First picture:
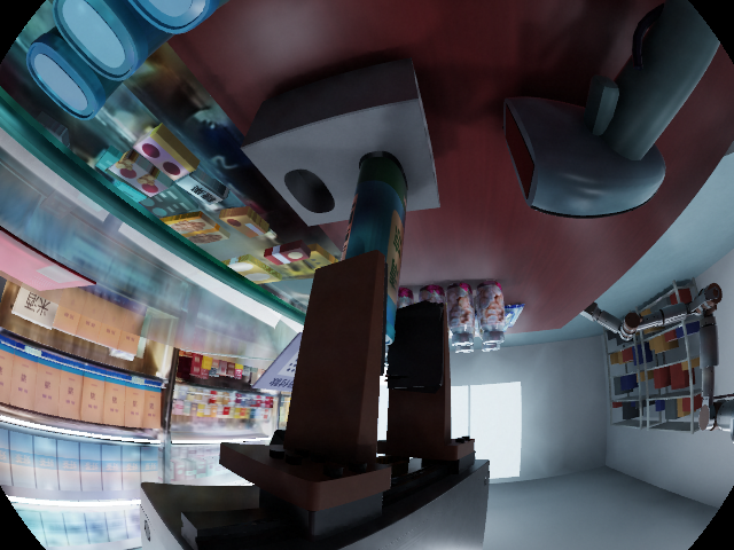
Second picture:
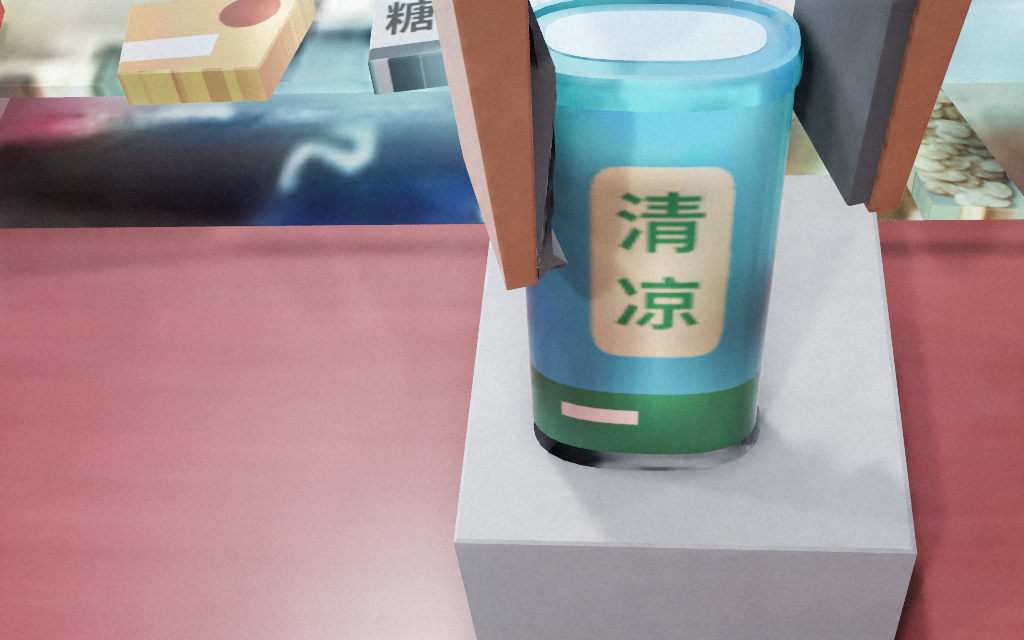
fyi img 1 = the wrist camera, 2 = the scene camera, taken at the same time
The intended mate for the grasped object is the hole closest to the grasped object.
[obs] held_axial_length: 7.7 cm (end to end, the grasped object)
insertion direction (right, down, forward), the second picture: [0.09, 0.63, 0.77]
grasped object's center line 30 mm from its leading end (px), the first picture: (377, 233)
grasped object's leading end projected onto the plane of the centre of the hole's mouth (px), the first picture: (384, 179)
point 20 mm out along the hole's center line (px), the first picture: (384, 209)
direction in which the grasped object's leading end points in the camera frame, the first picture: [0.14, -0.91, 0.40]
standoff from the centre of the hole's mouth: 4 mm
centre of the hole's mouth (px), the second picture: (645, 418)
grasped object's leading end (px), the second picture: (643, 407)
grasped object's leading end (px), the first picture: (384, 184)
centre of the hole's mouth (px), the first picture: (384, 178)
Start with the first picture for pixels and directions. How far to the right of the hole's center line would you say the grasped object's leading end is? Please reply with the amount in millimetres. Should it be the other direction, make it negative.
0
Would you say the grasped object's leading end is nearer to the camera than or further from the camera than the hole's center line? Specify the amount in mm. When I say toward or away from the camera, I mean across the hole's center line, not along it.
0 mm
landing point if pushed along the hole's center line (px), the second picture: (643, 418)
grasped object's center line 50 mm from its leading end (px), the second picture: (650, 187)
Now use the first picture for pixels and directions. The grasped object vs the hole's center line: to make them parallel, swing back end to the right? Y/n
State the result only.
yes
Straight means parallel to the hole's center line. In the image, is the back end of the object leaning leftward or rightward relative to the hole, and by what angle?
Leftward, 6°
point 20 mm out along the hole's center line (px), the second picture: (644, 348)
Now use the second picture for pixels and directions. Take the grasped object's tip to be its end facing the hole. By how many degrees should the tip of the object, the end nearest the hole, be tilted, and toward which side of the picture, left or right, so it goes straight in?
2° to the right
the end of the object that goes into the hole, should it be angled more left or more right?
right
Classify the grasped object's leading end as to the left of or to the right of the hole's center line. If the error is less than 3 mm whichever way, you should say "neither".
neither
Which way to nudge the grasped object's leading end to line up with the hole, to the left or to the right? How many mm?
0 mm
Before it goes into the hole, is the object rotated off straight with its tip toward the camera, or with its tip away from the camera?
It's rotated with its tip toward the camera.
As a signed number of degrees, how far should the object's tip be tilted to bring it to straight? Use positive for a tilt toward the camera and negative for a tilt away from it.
-5°
